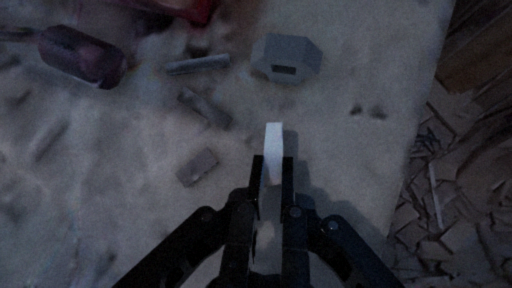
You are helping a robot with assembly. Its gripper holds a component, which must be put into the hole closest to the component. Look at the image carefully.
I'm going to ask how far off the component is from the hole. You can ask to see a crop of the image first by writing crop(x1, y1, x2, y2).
crop(190, 10, 390, 210)
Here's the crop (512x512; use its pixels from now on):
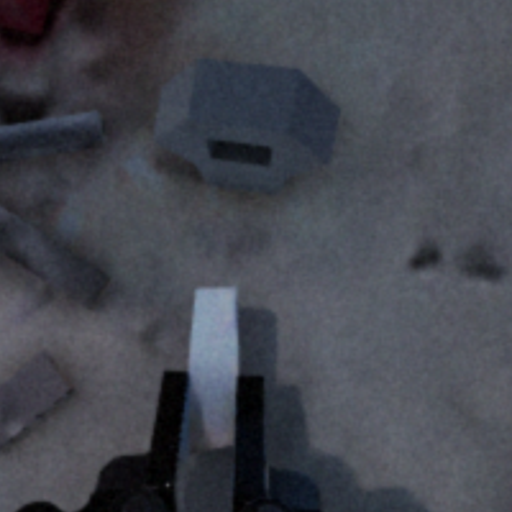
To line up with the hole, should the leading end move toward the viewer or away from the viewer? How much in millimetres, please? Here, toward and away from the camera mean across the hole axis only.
Can't tell exactly from this view: somewhere between 6 mm toward and 4 mm away. A closer look or another angle would help.
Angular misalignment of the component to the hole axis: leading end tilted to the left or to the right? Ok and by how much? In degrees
8° left
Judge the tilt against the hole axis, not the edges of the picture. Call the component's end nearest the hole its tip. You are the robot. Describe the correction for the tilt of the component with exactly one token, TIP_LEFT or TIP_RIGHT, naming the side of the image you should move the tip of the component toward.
TIP_RIGHT
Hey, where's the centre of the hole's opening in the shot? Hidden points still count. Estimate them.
[239, 153]
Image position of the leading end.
[217, 285]
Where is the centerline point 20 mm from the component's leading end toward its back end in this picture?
[214, 360]
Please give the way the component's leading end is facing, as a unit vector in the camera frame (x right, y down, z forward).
[0.03, -0.99, -0.12]
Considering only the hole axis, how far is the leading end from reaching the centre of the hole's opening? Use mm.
36 mm
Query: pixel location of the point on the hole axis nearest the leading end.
[215, 286]
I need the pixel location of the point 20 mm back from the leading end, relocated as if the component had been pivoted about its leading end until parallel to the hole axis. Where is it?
[203, 360]
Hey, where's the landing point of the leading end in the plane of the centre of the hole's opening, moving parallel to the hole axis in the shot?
[241, 151]
